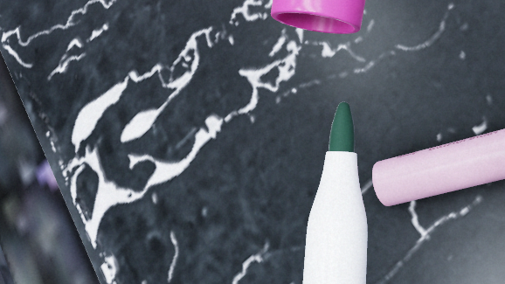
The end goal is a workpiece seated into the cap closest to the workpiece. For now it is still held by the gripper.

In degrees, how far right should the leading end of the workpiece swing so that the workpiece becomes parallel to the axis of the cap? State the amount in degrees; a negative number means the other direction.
5.5

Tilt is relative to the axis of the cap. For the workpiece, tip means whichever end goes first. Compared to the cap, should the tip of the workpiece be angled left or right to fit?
Right.

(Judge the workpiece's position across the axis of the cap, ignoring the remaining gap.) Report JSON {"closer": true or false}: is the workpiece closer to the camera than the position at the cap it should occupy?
{"closer": false}

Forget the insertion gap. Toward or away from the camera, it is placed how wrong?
Too far away from the camera

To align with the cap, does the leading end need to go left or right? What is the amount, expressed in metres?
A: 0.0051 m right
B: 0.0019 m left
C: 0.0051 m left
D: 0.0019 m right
C

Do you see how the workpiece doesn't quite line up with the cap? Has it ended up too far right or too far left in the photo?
It's ended up too far right.

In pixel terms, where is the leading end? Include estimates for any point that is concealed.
[344, 101]

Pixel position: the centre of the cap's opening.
[315, 23]

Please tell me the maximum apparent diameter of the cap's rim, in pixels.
78

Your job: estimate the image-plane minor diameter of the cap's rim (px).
15

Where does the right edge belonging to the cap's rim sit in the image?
[354, 29]

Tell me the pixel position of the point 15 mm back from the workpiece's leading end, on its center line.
[338, 214]

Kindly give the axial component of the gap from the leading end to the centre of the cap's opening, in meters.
0.0071

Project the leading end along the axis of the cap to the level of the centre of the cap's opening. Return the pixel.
[352, 50]

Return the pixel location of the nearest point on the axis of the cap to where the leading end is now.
[306, 82]

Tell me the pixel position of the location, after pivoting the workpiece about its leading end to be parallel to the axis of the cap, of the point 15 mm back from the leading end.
[327, 213]
